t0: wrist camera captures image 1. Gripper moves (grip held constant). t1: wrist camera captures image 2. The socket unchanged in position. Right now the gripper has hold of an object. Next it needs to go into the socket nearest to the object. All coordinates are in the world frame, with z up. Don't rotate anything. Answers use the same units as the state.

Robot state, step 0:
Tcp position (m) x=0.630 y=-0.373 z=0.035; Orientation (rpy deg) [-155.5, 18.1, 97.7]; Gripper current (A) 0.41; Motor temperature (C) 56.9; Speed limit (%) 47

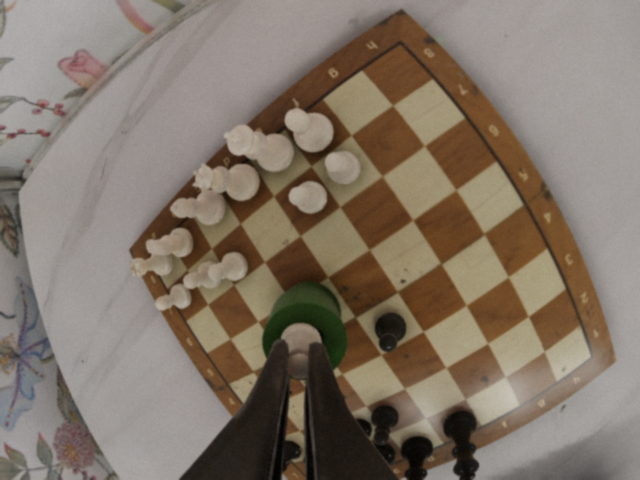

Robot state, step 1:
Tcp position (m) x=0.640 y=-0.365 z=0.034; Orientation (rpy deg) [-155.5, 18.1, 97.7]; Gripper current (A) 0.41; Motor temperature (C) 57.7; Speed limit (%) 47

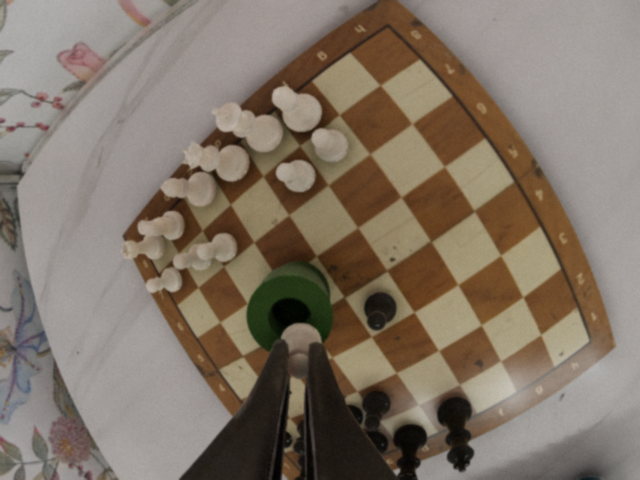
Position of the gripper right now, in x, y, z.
x=0.640 y=-0.365 z=0.034
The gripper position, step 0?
x=0.630 y=-0.373 z=0.035
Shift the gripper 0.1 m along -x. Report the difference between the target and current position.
x=-0.100 y=0.000 z=0.000
